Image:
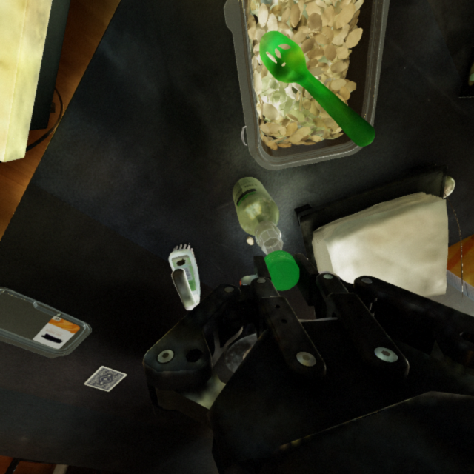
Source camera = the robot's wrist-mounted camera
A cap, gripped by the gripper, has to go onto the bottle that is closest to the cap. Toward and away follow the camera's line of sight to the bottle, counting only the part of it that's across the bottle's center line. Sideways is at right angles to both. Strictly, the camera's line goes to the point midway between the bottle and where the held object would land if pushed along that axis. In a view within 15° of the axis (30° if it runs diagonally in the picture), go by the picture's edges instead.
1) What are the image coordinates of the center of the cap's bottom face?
(277, 264)

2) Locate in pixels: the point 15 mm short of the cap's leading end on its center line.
(281, 273)

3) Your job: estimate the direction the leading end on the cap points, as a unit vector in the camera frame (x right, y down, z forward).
[-0.01, -0.31, 0.95]

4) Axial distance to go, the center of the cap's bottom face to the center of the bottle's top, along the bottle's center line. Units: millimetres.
32 mm

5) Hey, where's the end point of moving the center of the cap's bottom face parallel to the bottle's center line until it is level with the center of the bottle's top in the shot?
(268, 243)

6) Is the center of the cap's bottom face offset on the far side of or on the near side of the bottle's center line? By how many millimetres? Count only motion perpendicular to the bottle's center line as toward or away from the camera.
Near side, 4 mm

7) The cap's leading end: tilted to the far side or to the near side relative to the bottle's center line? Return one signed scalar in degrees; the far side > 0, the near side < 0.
12

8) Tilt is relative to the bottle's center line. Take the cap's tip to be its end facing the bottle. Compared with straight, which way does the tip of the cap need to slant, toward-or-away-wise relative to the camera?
Toward the camera

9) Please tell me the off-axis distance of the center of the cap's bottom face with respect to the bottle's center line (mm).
5 mm
